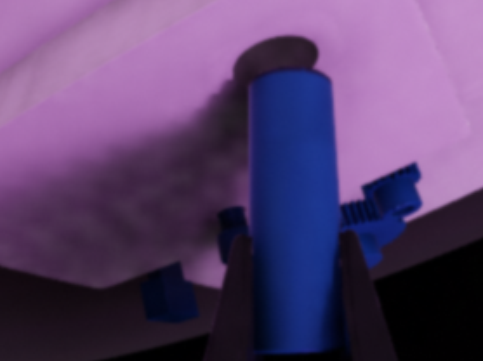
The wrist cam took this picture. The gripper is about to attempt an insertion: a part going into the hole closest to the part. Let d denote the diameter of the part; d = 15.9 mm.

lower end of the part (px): (290,84)
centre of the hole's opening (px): (276,64)
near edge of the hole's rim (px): (268,39)
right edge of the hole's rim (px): (318,51)
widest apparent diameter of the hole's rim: 87 px
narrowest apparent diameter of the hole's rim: 49 px
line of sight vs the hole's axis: 56°
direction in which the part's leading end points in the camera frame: [-0.05, -0.88, 0.48]

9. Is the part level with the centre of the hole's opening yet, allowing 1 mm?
no
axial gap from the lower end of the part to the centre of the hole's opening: 6 mm
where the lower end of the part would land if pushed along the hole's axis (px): (283,60)

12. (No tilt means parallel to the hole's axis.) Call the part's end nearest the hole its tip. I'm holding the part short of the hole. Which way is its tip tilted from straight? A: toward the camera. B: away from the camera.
A

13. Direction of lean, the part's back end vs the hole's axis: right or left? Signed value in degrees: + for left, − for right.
14

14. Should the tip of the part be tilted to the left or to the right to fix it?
The tip should be tilted to the left.

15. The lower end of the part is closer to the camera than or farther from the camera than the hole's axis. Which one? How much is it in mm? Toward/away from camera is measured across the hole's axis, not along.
0 mm
